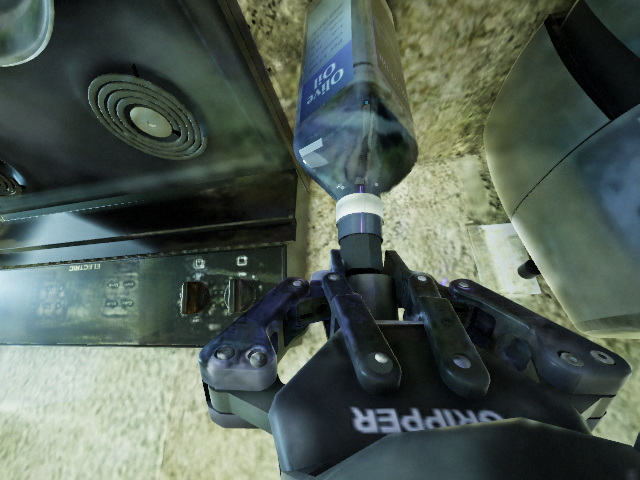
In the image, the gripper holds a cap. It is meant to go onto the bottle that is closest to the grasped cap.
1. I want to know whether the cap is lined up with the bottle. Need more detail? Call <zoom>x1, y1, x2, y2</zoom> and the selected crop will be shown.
<zoom>310, 240, 410, 340</zoom>
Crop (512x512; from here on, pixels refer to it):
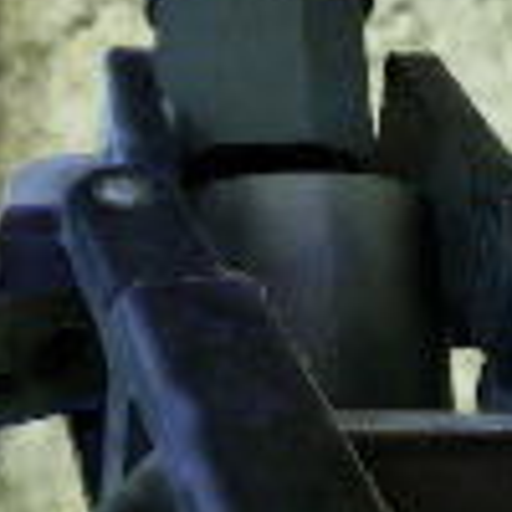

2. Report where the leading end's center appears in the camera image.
[295, 210]

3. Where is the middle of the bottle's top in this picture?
[266, 175]

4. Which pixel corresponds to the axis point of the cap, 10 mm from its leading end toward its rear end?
[300, 294]

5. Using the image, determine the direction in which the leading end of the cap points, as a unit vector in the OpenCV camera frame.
[0.02, -0.91, 0.42]

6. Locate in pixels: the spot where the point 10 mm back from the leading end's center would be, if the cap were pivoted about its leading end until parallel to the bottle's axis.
[301, 294]

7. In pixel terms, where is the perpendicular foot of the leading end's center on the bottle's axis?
[268, 204]

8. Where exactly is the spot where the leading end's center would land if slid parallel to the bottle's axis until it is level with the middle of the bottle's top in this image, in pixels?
[294, 182]

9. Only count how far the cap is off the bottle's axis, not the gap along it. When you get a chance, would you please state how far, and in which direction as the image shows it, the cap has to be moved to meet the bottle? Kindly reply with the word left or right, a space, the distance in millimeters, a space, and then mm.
left 3.2 mm

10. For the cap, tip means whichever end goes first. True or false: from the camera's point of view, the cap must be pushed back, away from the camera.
False

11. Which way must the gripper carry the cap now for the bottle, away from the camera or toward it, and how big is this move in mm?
Toward the camera, 3.4 mm.

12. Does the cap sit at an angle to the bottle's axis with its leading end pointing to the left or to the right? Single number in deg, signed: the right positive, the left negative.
0

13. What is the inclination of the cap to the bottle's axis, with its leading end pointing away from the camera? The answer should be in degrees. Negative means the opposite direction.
0

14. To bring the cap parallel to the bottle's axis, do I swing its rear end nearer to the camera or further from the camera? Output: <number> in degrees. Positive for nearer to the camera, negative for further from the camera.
0

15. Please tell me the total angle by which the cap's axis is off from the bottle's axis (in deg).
0
